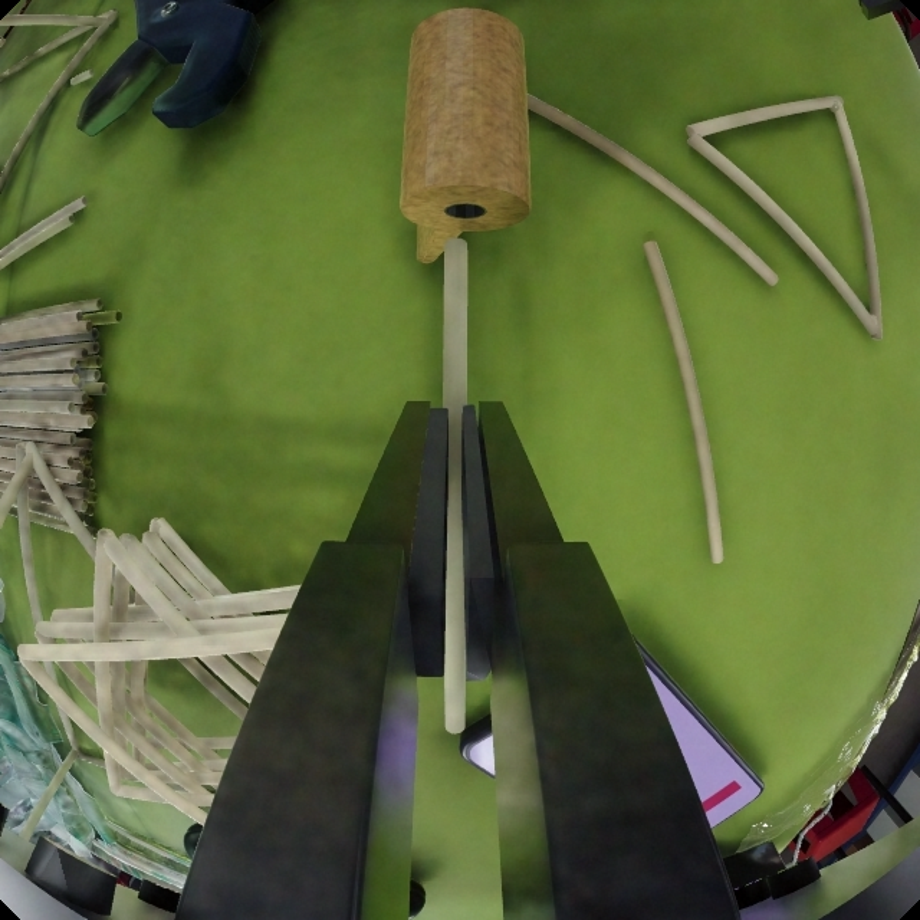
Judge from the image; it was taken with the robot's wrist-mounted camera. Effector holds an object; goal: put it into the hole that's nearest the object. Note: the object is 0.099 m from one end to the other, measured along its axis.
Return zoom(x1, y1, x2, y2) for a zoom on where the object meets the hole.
zoom(290, 160, 570, 440)
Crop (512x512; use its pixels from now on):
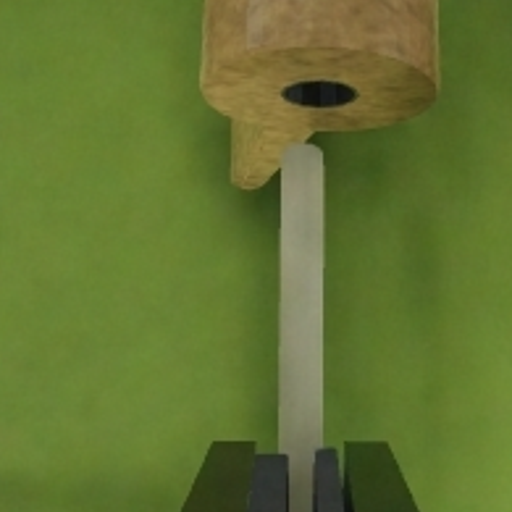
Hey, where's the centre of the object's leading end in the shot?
(302, 149)
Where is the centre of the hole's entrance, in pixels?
(319, 94)
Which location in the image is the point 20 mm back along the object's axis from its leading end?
(301, 336)
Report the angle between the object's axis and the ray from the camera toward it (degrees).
66
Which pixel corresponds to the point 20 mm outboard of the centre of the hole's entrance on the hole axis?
(317, 286)
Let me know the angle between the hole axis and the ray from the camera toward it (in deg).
68
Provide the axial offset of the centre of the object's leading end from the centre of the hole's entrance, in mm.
4.9
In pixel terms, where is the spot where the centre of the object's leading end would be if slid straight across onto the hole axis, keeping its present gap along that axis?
(319, 139)
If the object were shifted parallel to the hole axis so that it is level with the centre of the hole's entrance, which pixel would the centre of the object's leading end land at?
(303, 106)
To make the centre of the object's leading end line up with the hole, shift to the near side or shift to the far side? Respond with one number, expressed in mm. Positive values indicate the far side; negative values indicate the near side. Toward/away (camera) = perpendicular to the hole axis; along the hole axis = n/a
-3.4
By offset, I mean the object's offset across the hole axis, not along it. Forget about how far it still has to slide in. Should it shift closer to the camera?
Yes
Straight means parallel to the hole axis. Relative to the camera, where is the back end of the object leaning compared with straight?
Toward the camera
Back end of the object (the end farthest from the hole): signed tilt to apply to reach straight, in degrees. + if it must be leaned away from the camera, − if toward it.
6°
